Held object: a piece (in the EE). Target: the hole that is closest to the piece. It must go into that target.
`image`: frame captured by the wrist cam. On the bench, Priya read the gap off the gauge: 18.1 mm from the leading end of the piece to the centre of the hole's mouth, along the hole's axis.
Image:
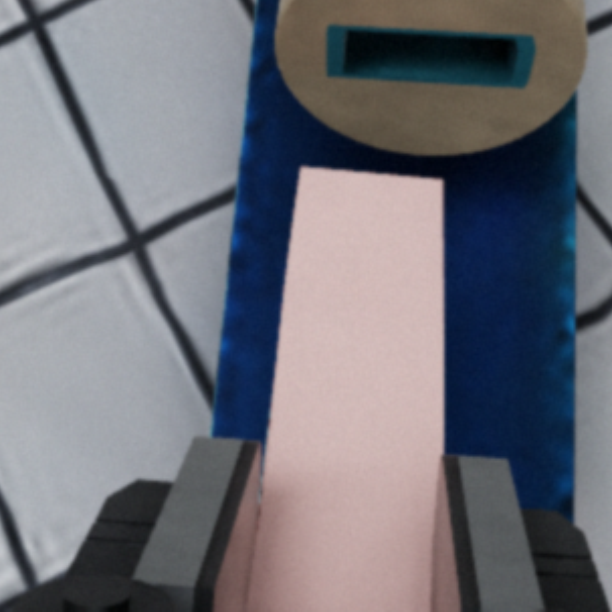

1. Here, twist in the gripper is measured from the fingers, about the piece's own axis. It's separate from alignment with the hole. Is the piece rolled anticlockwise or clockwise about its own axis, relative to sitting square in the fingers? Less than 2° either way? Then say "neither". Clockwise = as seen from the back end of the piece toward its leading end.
neither

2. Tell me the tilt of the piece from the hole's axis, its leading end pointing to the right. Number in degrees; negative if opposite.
0

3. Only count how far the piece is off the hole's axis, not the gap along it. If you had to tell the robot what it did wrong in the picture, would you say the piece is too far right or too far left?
I'd say it's too far left.

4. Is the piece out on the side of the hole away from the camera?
Yes

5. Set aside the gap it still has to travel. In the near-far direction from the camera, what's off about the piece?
It's too far from the camera.

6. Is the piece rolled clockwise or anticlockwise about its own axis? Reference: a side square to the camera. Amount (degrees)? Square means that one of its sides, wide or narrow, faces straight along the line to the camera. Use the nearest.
0°

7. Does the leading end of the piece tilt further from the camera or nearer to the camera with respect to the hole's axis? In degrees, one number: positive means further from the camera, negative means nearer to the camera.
4

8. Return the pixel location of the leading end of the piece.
(371, 181)

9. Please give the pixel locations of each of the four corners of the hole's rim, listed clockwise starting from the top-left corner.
(343, 29), (519, 39), (513, 83), (342, 73)

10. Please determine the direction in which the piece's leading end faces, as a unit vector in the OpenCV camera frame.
[0.05, -0.66, 0.75]

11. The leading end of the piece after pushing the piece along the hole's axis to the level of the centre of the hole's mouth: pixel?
(379, 80)
